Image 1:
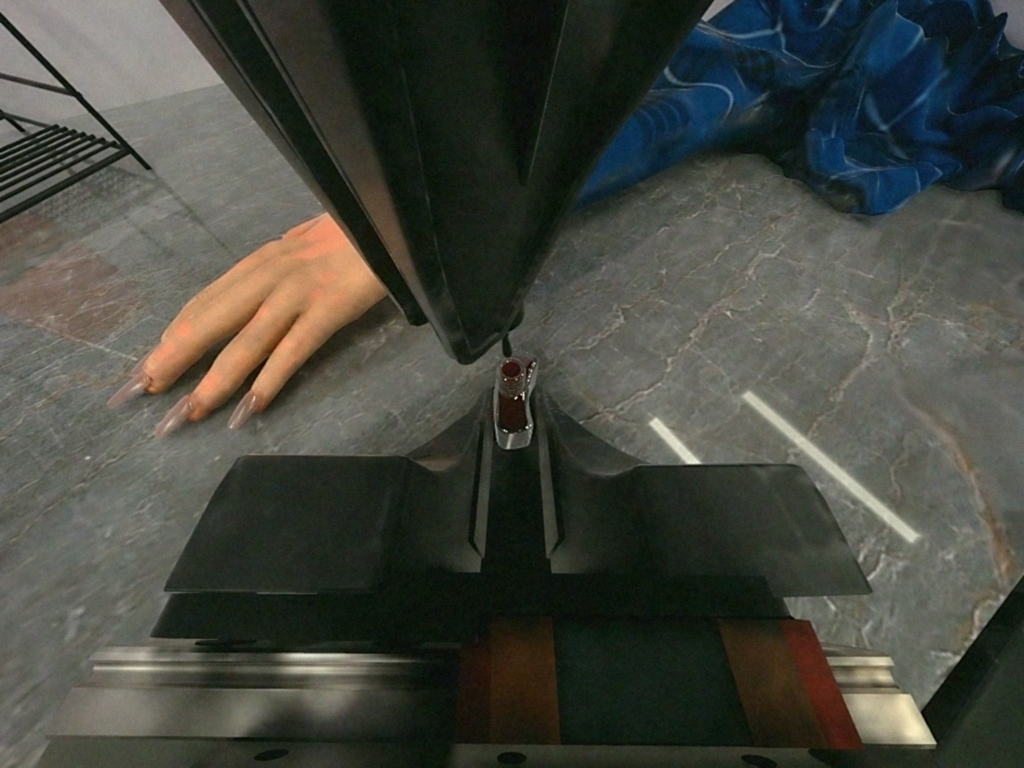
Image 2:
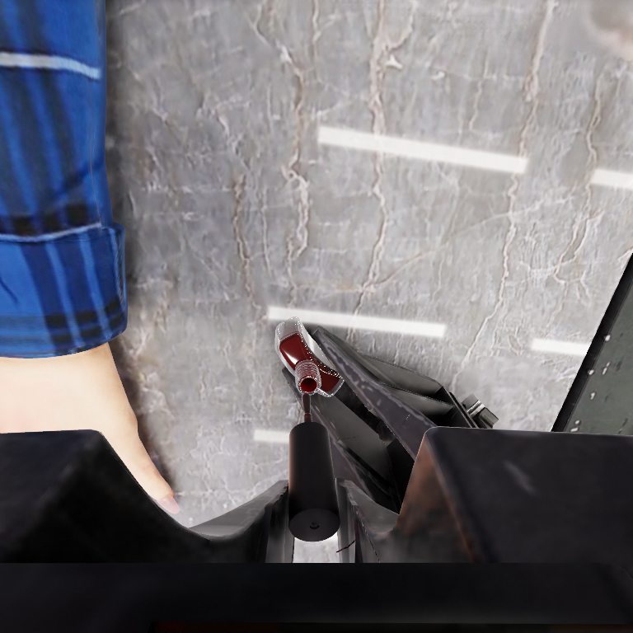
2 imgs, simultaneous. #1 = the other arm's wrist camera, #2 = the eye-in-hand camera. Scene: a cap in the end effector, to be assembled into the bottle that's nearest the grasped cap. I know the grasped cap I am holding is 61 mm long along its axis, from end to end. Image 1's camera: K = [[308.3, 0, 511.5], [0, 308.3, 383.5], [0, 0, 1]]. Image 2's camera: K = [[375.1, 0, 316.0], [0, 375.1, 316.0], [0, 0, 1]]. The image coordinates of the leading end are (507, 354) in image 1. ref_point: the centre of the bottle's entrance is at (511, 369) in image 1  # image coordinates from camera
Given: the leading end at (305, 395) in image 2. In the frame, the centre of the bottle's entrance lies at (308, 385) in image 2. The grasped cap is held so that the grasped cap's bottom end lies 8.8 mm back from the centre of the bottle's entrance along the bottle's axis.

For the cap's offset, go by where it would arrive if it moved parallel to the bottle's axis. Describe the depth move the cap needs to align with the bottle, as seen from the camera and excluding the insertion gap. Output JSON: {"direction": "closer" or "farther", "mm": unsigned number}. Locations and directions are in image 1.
{"direction": "closer", "mm": 1.2}
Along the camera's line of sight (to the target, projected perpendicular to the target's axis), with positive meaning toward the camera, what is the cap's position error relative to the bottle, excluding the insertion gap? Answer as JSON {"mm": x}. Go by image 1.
{"mm": -1.2}
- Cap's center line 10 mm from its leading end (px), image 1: (505, 339)
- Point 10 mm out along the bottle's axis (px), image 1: (510, 355)
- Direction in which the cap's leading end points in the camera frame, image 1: [0.09, 0.41, 0.91]
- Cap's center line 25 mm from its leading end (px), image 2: (308, 437)
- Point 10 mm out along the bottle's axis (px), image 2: (309, 397)
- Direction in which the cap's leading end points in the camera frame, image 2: [-0.06, -0.43, 0.90]
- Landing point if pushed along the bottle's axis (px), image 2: (305, 385)
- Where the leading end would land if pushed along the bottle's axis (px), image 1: (508, 366)
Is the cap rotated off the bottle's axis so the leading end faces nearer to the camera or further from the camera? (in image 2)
Nearer
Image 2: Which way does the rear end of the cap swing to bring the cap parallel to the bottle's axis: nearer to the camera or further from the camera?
Nearer
